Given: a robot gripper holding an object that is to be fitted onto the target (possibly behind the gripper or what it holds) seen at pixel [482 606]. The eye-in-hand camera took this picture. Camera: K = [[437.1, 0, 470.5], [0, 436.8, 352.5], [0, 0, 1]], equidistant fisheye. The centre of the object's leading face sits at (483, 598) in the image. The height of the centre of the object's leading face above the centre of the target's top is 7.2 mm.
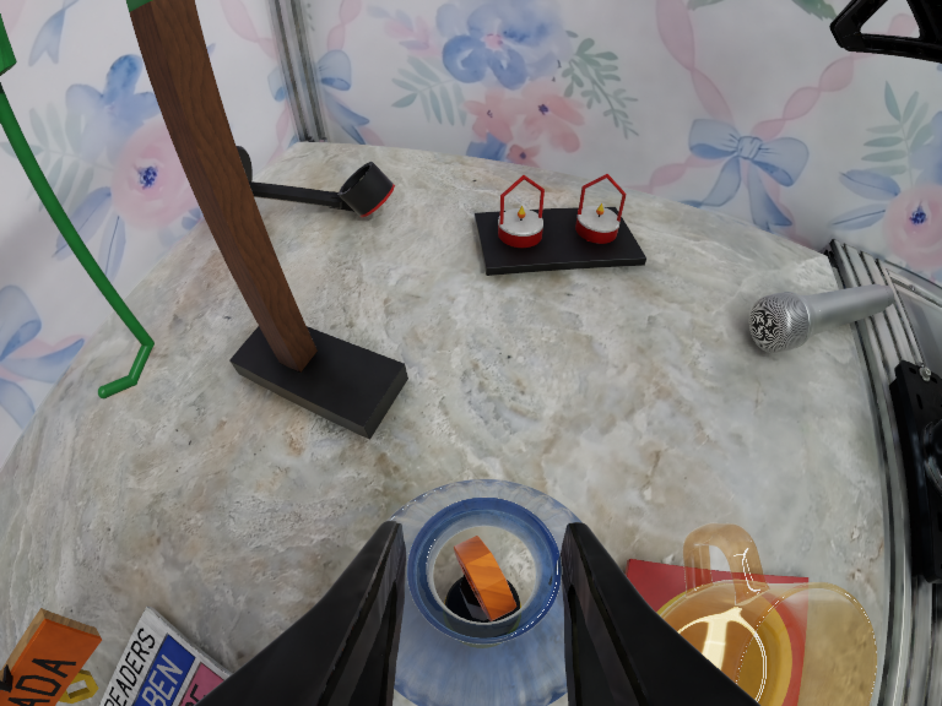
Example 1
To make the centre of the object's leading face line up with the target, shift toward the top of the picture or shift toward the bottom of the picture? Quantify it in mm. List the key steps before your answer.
Lower end at (483, 598), target at (482, 606)
Gap along the axis ≈ 7.2 mm
Pushed straight on, it lands at (483, 600)
Its miss has a component of 6.0 px toward the top of the picture
Scale that way ≈ 2.46 px/mm
Offset = 6.0 / 2.46 = 2.4 mm
So: down, 2.4 mm
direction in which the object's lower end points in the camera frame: [0.02, 0.60, 0.80]
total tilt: 1°
